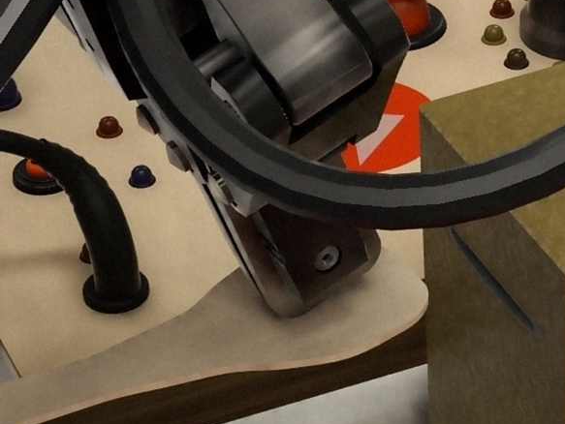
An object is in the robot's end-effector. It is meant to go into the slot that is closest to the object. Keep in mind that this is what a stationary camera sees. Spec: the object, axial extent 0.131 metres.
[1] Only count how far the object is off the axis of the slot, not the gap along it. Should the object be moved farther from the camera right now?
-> Yes

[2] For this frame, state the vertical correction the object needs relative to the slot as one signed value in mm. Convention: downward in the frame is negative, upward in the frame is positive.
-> -6 mm

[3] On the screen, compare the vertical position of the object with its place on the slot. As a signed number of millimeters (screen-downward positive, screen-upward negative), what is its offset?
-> -6 mm

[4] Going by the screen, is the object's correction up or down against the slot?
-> The correction is down on the screen.

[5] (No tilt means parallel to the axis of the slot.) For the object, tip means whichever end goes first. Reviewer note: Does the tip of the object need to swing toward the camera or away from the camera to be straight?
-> The tip needs to swing 4° toward the camera.
